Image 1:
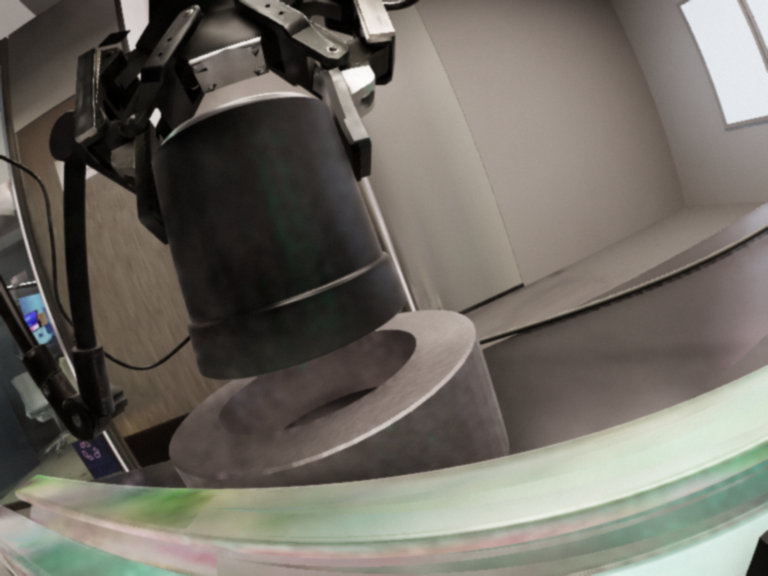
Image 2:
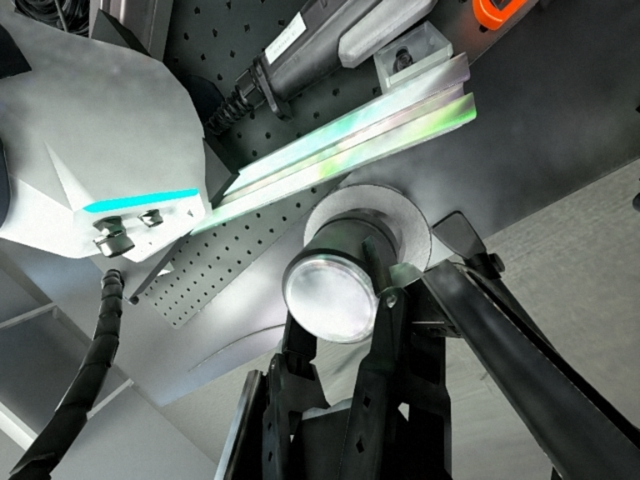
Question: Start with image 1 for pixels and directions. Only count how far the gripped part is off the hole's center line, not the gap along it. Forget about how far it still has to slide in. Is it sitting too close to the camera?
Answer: Yes
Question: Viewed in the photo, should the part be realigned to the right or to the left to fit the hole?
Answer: Left
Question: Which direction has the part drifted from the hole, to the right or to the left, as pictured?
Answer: It has drifted to the right.
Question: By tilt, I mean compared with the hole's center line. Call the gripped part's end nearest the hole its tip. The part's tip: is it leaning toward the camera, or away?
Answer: away
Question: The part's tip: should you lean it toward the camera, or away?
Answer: toward
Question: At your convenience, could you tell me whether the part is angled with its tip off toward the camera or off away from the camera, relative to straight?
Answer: Away
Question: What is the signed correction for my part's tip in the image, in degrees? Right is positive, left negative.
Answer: 2.6°
